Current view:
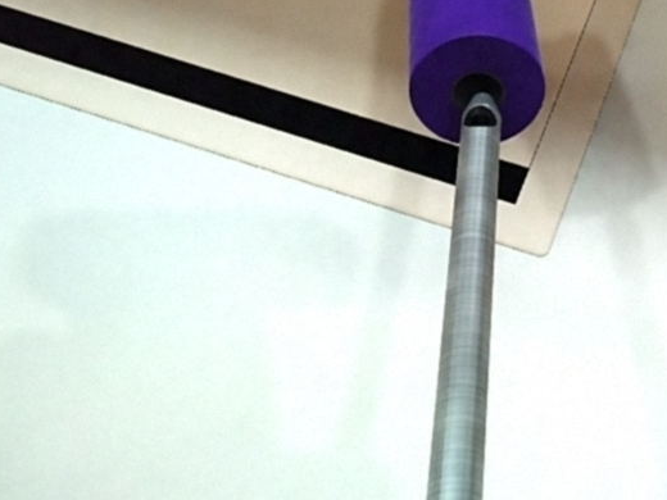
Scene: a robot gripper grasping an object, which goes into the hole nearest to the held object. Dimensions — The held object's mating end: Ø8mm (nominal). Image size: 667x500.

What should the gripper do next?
Swing the object's tail end 6° to the right, pivoting on its leading end. Move the object 2.2 mm away from the viewer. Then guide it straight in.
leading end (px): (482, 100)
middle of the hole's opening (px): (478, 93)
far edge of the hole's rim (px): (479, 113)
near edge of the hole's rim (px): (476, 73)
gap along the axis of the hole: 5.4 mm
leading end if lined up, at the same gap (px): (479, 109)
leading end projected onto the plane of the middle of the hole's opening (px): (481, 85)
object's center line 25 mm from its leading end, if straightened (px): (490, 181)
